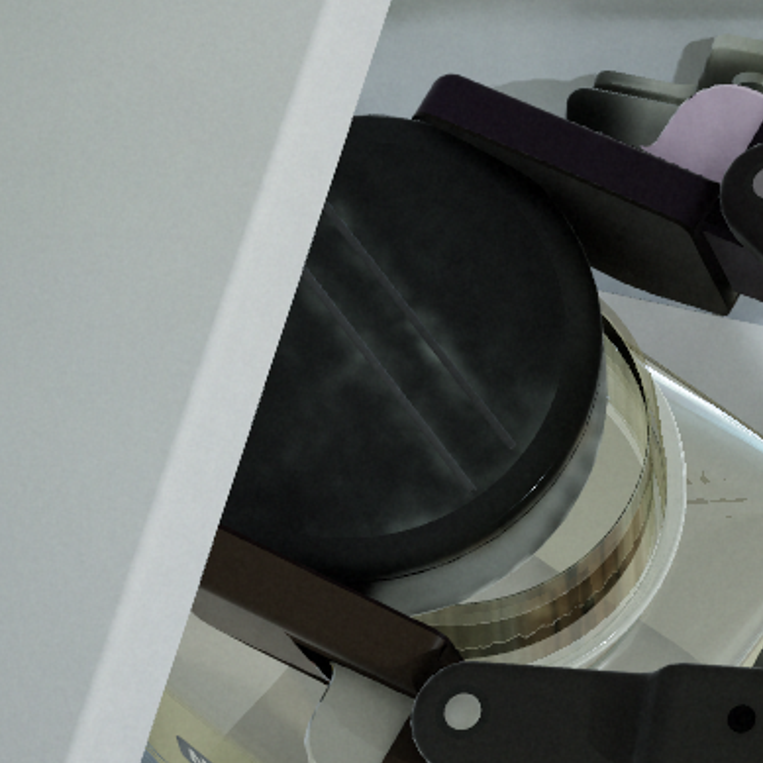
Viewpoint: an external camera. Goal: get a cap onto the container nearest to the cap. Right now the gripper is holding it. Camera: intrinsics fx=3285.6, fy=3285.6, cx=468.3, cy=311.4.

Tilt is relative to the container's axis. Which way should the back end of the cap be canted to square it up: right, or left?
It should be canted right.

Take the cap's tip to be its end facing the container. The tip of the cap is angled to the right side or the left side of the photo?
It is angled to the right side.

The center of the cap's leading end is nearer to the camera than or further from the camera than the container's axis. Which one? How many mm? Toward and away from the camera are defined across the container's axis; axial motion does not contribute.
2 mm further

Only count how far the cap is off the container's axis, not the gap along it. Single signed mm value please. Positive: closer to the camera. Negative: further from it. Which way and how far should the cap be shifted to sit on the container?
2

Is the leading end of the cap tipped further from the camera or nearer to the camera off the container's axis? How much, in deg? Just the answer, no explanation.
7 degrees further

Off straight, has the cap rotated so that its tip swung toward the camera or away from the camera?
Away from the camera

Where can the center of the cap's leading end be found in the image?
[371, 395]

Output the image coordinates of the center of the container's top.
[452, 423]

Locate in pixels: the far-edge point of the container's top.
[431, 243]

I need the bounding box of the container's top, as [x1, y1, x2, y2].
[246, 243, 659, 615]

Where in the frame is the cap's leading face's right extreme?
[606, 365]

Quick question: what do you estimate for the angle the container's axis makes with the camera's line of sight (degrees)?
27

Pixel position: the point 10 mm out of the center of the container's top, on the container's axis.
[448, 384]

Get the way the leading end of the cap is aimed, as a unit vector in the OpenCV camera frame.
[0.07, 0.36, 0.93]

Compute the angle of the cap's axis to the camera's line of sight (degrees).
21

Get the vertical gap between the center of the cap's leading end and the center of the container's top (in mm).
6

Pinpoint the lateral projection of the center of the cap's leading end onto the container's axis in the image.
[450, 399]

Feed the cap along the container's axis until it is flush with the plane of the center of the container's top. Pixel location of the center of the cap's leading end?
[374, 419]

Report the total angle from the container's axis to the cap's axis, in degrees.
7
